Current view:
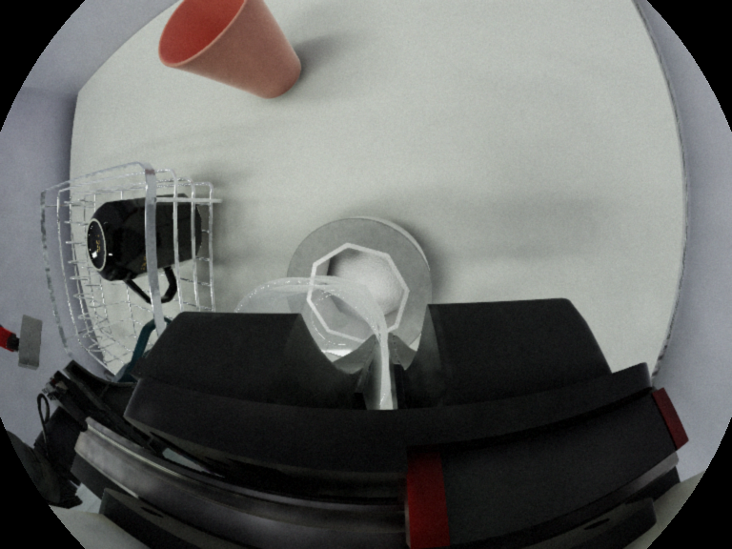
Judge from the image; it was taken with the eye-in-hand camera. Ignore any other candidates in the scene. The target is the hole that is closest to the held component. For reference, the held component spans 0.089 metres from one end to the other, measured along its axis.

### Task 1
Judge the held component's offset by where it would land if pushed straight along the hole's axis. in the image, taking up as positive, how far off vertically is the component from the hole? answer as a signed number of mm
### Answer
-13.7 mm

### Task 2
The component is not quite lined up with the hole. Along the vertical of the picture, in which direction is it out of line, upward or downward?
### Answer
Downward

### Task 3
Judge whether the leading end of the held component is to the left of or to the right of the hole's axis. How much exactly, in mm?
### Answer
8.5 mm left

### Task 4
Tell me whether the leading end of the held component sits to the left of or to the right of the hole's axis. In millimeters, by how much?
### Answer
8.5 mm left

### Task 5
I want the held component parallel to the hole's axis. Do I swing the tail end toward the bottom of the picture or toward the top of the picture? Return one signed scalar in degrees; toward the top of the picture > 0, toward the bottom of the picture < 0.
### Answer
-7.5

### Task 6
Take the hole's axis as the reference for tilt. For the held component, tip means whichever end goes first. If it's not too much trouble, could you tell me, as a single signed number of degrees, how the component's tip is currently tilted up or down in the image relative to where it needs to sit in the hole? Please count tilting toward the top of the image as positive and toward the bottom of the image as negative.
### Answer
-7.5°
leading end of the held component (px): (340, 318)
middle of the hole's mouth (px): (355, 295)
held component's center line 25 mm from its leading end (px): (332, 328)
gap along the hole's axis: 16.9 mm
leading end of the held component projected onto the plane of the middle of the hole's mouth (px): (345, 310)
